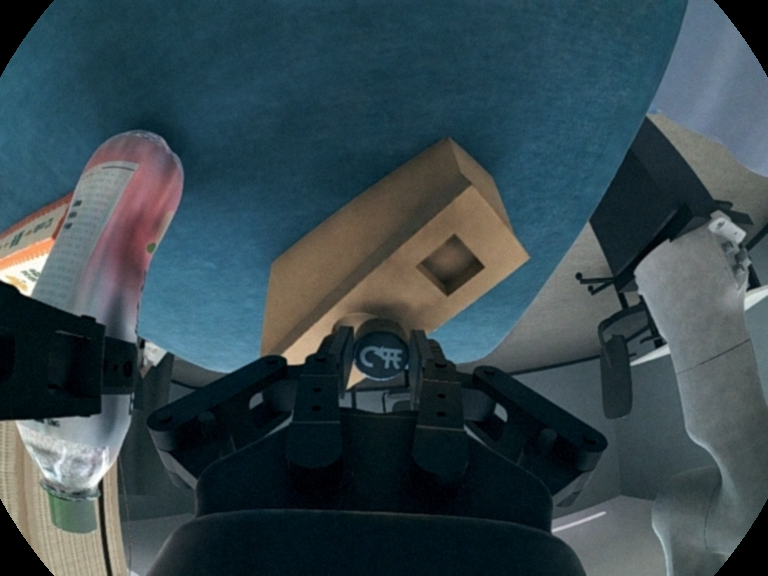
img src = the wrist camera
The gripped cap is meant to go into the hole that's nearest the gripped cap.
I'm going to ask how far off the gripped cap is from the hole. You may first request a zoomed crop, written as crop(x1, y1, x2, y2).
crop(330, 250, 500, 420)
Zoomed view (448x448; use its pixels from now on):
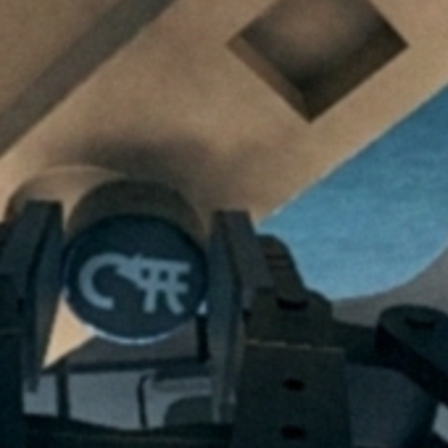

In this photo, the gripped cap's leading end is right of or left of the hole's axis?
right

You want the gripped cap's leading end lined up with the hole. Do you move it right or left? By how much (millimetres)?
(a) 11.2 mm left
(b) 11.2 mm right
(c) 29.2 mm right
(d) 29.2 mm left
a

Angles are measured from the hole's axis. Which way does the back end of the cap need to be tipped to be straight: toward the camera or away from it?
The back end needs to be tipped away from the camera.

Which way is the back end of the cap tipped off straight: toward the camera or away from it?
The back end is tipped toward the camera.

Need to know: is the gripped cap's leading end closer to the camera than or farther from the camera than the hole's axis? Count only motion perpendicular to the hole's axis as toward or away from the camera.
closer
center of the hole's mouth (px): (84, 229)
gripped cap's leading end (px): (135, 240)
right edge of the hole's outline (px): (166, 236)
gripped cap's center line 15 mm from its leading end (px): (134, 274)
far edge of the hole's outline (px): (81, 286)
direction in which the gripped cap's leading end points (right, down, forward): [0.01, -0.28, 0.96]
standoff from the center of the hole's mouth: 5.1 mm
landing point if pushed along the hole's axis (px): (136, 224)
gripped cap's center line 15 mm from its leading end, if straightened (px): (133, 291)
